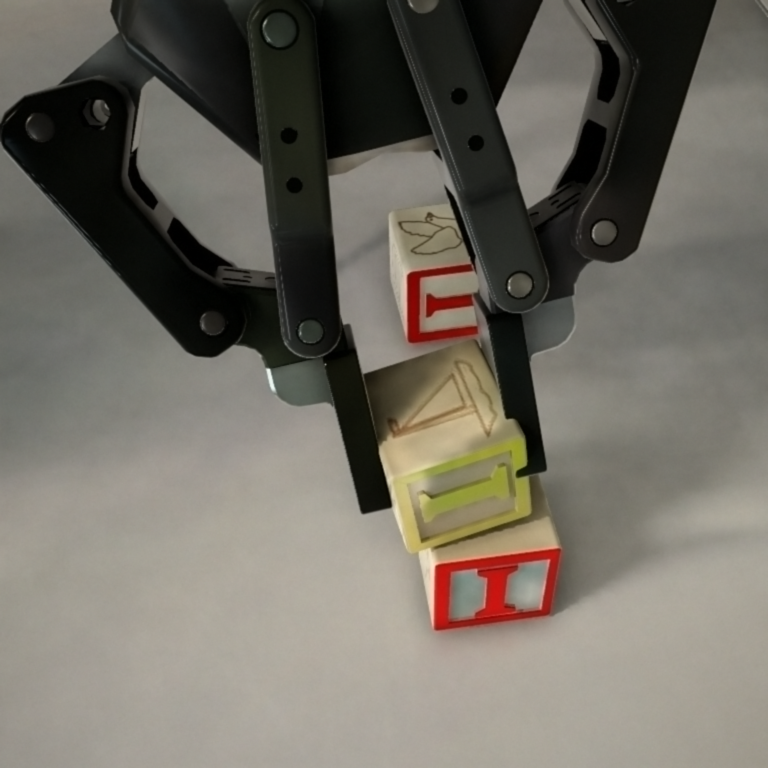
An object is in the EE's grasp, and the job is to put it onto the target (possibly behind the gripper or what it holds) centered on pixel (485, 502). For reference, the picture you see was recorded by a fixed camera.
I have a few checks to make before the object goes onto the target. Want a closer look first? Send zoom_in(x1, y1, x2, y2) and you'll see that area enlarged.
zoom_in(200, 330, 580, 710)
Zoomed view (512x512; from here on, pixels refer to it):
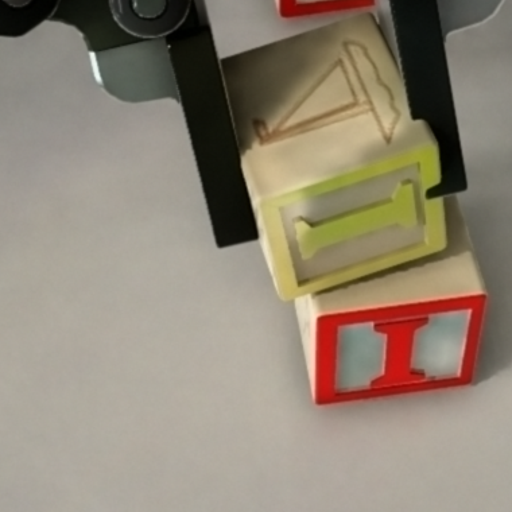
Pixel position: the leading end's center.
[336, 207]
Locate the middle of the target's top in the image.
[384, 232]
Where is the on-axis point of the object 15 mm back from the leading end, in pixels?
[326, 155]
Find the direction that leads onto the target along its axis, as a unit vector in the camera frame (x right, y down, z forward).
[0.03, 0.69, 0.73]
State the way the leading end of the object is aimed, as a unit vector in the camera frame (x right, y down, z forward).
[0.16, 0.66, 0.74]
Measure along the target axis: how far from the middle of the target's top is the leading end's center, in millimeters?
2.3 mm
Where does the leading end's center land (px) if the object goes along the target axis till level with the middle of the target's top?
[336, 215]
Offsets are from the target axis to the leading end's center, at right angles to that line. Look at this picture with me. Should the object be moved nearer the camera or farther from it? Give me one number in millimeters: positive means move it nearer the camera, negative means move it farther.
+3.1 mm
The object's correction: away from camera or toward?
Toward the camera.
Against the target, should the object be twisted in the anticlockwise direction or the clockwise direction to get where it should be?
clockwise
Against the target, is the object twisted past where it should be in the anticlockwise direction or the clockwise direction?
anticlockwise
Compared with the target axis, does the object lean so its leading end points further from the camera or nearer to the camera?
further
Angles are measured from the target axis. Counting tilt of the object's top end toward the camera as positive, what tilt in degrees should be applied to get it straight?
-2°
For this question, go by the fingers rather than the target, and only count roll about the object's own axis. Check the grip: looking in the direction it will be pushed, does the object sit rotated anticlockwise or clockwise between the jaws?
It sits rotated anticlockwise between the jaws.
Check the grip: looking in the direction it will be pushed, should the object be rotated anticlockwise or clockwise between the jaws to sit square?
It should be rotated clockwise between the jaws.
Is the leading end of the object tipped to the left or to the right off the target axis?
right
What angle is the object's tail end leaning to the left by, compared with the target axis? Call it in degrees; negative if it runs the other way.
7
